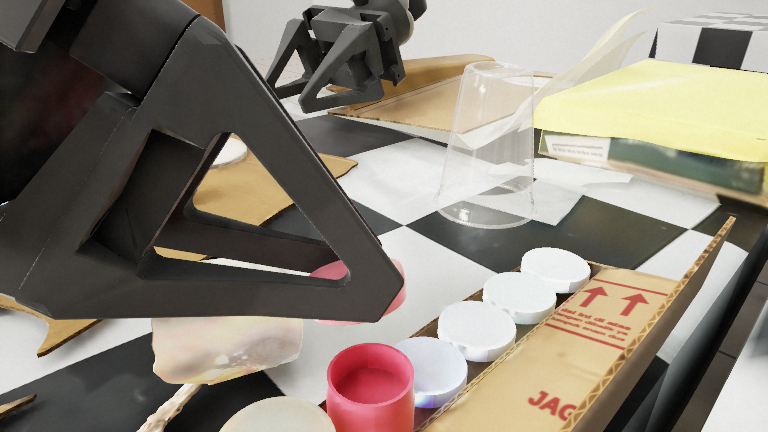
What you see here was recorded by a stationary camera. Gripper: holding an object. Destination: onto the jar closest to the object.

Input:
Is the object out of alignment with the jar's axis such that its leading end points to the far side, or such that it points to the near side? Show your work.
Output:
Leading end at (357, 301)
10 mm back along its center line: (351, 270)
If it were straight, that would be at (357, 273)
The difference has a component of 3.8 px to the far side
At about 1.88 px/mm, that's 3.8 / 1.88 = 2.0 mm
Its top leans asin(2.0 / 10) = 12° that way, so its leading end points to the near side
=> Near side
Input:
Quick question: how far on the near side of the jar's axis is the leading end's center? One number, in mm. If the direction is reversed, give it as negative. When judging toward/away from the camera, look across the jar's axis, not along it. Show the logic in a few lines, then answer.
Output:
Leading end at (357, 301), jar at (370, 372)
Gap along the axis ≈ 13.1 mm
Pushed straight on, it lands at (358, 334)
Its miss has a component of 37.7 px to the far side
Scale that way ≈ 2.33 px/mm
Offset = 37.7 / 2.33 = 16.2 mm
=> -16.2
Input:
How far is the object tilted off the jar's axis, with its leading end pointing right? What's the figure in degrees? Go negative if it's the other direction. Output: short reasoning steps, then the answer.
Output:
Leading end at (357, 301)
10 mm back along its center line: (351, 270)
If it were straight, that would be at (357, 273)
The difference has a component of 5.6 px left
At about 3.4 px/mm, that's 5.6 / 3.4 = 1.6 mm
Its top leans asin(1.6 / 10) = 9° that way, so its leading end points right
=> 9
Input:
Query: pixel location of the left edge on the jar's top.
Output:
(326, 373)
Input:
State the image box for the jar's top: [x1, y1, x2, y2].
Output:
[326, 342, 413, 406]
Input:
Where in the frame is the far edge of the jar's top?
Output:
(369, 342)
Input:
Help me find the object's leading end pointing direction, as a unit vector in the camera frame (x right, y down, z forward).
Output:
[0.16, 0.95, 0.27]
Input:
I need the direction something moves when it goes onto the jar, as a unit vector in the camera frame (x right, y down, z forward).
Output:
[-0.01, 0.89, 0.45]
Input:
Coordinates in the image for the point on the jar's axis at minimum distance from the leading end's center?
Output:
(370, 336)
